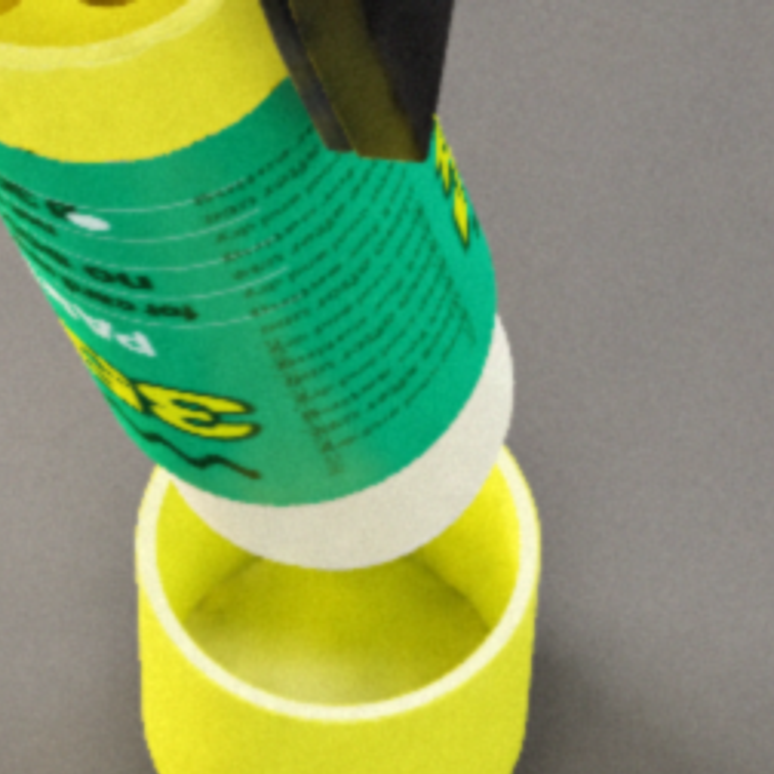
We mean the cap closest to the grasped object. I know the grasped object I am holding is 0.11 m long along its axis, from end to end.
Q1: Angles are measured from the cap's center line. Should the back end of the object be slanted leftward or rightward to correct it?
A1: It should be slanted rightward.
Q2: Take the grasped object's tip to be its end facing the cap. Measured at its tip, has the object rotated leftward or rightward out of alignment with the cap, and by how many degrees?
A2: Rightward, 9.3°
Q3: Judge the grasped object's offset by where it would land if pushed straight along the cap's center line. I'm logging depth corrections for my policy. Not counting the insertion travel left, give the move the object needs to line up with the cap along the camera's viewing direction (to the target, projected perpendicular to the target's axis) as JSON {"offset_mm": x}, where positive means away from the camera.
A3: {"offset_mm": -5}
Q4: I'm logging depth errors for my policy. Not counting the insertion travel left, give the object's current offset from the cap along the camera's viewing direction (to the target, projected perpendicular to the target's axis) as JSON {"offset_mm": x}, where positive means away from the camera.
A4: {"offset_mm": 5}
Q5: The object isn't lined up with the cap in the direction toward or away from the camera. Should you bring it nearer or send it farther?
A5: Nearer
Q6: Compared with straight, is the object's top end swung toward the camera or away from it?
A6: The top end is swung toward the camera.
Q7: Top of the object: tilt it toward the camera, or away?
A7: Away
